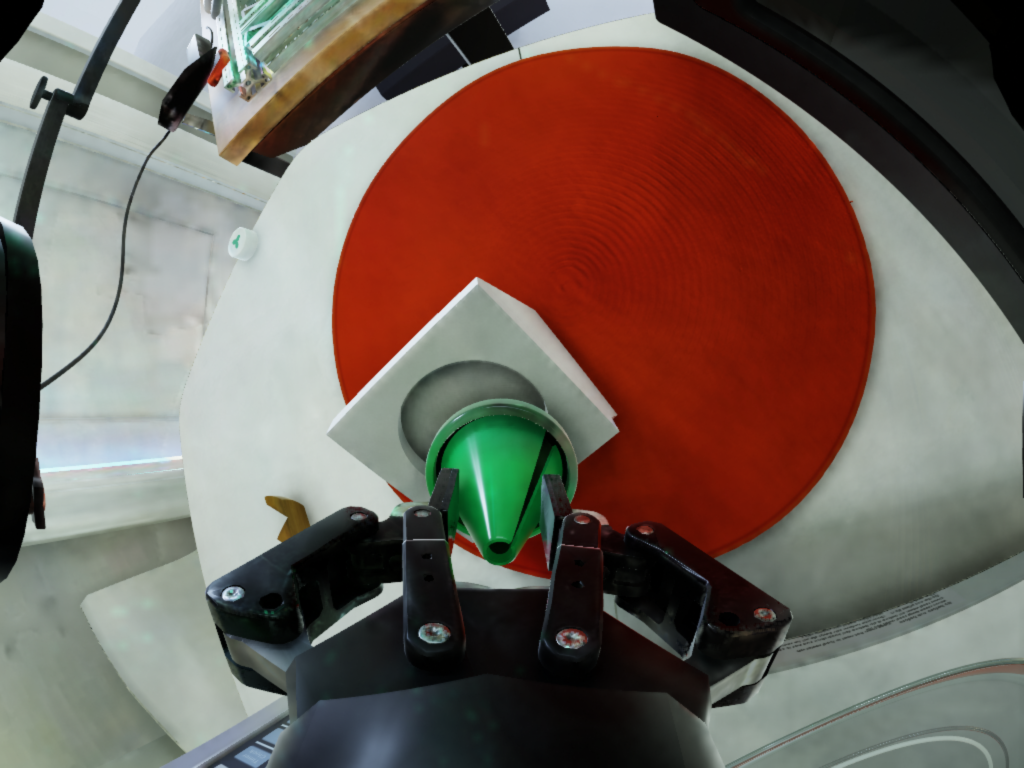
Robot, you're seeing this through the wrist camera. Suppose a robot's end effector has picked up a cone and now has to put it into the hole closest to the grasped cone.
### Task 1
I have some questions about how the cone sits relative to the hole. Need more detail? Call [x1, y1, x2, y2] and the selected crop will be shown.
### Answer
[310, 280, 670, 640]
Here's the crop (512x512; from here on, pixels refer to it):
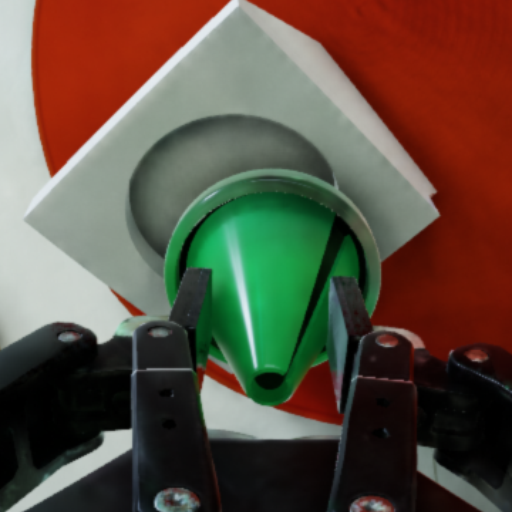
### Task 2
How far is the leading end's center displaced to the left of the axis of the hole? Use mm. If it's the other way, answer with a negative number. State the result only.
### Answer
-11
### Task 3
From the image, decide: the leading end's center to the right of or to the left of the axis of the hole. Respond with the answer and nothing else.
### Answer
Right
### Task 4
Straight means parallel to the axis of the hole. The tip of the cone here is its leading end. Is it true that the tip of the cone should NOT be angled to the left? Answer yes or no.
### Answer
no
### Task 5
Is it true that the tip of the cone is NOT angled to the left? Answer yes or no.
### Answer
yes
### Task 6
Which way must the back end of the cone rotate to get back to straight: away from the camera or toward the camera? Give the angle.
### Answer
Away from the camera, 12°
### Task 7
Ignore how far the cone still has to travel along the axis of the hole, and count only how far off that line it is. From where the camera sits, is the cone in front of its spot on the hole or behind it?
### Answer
behind
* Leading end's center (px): (272, 270)
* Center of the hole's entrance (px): (233, 214)
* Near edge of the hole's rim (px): (222, 114)
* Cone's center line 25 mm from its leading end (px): (271, 304)
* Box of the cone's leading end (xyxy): [168, 168, 377, 359]
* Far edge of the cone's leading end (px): (279, 359)
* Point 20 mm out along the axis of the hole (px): (234, 248)
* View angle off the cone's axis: 24°
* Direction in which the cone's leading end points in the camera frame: [-0.01, -0.23, 0.97]
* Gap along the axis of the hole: 9 mm
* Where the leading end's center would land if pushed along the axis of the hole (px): (270, 255)
